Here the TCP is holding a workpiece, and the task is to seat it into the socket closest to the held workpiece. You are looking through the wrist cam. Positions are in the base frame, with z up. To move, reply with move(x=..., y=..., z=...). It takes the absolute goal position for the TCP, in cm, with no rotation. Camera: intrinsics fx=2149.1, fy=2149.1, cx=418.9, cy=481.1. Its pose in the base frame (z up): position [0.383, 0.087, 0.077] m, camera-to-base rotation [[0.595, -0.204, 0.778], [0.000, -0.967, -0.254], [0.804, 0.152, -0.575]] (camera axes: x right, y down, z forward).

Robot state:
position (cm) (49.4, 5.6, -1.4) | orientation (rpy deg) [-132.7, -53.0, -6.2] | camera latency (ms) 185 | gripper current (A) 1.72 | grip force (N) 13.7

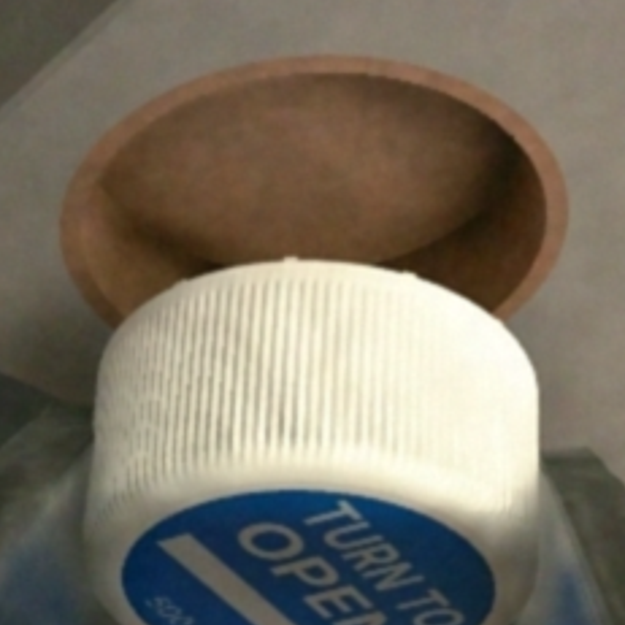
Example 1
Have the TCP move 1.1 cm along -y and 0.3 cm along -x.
move(x=49.1, y=4.5, z=-1.4)

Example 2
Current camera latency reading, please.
185 ms

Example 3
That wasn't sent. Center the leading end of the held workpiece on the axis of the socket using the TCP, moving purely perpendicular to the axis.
move(x=48.9, y=6.3, z=-1.0)
